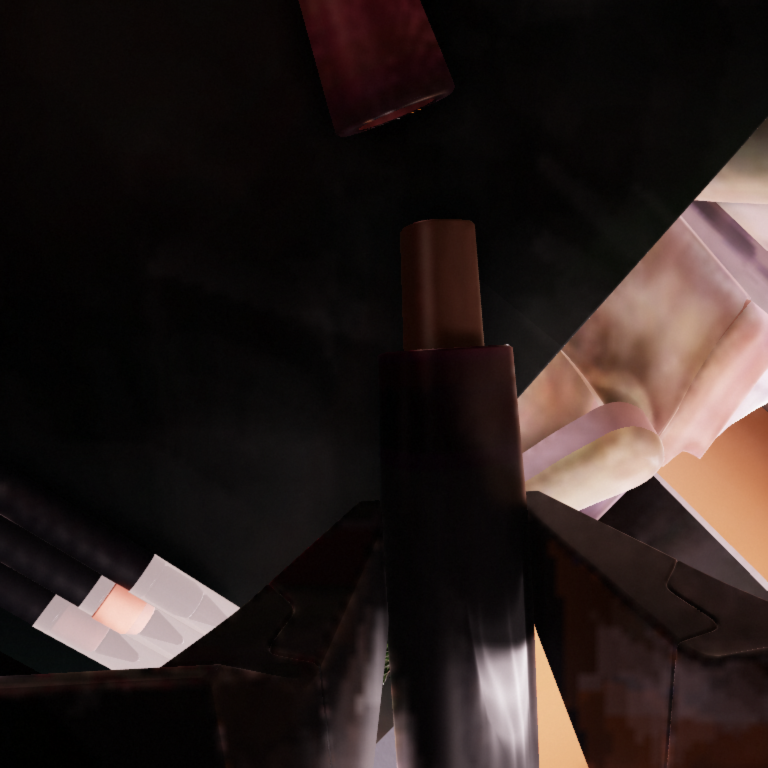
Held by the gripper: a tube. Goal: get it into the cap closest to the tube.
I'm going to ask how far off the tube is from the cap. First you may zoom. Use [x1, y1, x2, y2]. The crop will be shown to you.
[220, 40, 690, 510]
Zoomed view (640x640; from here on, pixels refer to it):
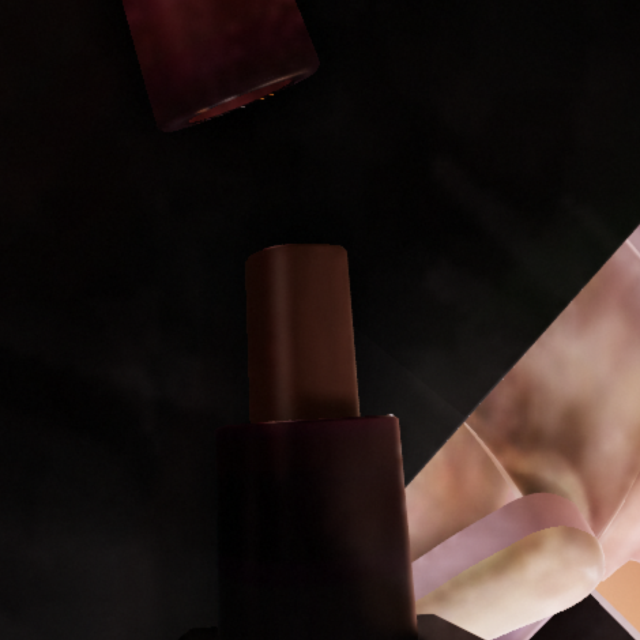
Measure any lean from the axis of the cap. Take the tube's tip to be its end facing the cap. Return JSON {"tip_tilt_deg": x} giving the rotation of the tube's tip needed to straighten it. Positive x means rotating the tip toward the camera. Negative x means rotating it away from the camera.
{"tip_tilt_deg": 17}
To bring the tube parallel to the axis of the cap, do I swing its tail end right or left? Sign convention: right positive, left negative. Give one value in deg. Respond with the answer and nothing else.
+15
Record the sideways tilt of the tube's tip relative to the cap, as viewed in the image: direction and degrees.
Right, 15°
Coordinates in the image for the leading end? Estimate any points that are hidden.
(295, 253)
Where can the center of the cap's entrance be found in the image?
(239, 101)
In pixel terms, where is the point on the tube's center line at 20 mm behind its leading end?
(305, 427)
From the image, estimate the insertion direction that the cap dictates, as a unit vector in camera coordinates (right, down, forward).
[-0.35, -0.89, -0.29]
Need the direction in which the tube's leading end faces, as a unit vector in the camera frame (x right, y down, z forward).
[-0.06, -1.00, -0.04]
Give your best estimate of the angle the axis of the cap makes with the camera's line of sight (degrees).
85
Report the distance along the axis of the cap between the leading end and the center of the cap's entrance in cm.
1.8 cm
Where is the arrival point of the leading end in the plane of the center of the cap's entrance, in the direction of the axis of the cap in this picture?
(243, 97)
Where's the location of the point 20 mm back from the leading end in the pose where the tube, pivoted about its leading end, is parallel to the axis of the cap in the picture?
(348, 412)
